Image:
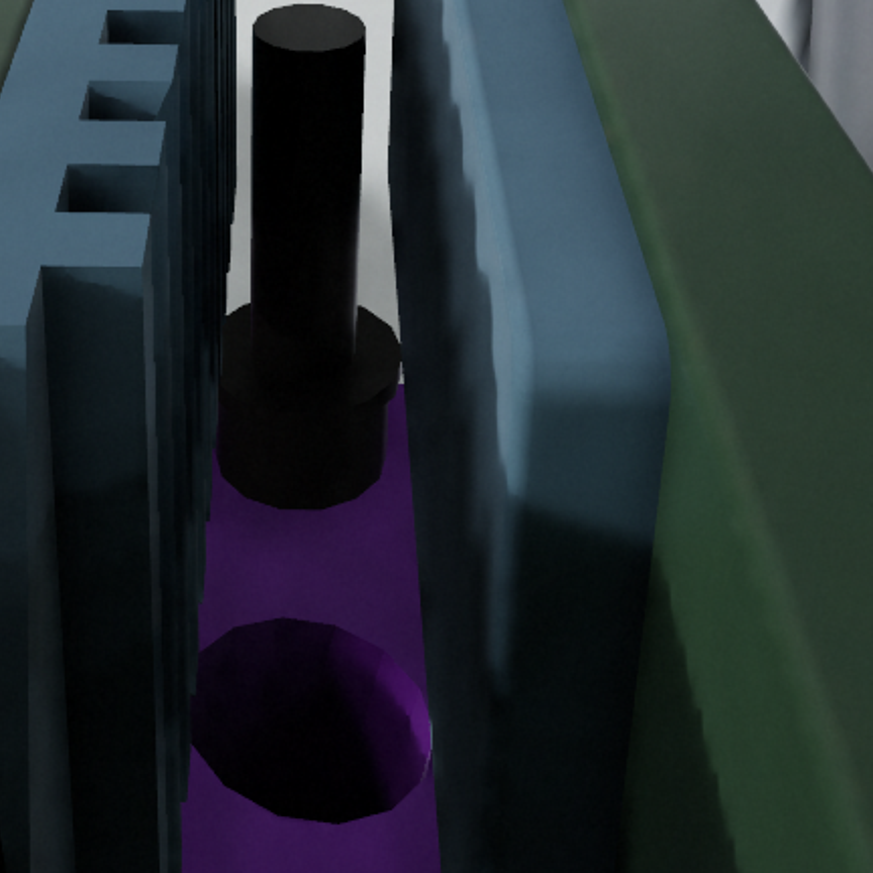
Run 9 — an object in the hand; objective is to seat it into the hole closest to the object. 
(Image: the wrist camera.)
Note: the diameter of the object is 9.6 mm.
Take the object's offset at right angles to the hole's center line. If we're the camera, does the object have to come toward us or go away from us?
toward us
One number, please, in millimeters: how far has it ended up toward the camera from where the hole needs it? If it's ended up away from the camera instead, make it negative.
-2.2 mm
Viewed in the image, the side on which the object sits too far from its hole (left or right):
Left
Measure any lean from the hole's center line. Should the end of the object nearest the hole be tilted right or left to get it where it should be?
left
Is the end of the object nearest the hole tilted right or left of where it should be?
right
